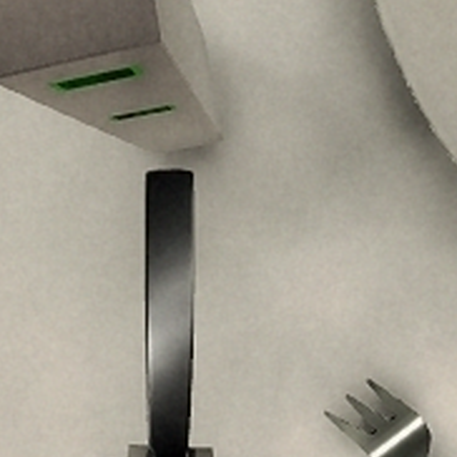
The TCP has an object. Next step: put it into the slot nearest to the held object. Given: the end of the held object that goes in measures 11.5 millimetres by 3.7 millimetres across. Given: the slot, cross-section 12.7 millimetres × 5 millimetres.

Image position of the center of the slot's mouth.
[142, 113]
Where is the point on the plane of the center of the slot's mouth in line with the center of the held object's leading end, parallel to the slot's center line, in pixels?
[160, 112]
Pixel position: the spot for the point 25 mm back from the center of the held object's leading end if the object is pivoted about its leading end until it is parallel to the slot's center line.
[186, 277]
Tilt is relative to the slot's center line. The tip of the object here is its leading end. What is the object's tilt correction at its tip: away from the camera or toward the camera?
The tip needs 12° away from the camera.
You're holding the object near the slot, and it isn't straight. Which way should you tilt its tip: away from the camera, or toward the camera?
away
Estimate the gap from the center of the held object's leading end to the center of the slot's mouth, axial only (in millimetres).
13.6
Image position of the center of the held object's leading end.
[169, 169]
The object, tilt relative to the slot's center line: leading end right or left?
right
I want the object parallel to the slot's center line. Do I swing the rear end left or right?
right
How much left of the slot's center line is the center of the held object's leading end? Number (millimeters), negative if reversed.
-4.0
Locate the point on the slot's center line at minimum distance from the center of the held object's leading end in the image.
[151, 171]
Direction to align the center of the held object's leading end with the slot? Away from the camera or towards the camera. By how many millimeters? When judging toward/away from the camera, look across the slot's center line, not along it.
Unclear from this view: probably between 11.0 mm towards and 1.0 mm away. I'd look again from closer, or from another side.
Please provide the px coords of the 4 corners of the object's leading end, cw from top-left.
[144, 169], [191, 168], [194, 170], [146, 171]
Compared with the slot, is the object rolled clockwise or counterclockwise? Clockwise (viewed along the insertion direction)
clockwise
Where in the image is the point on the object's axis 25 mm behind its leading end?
[168, 274]
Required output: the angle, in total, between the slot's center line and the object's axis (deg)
15
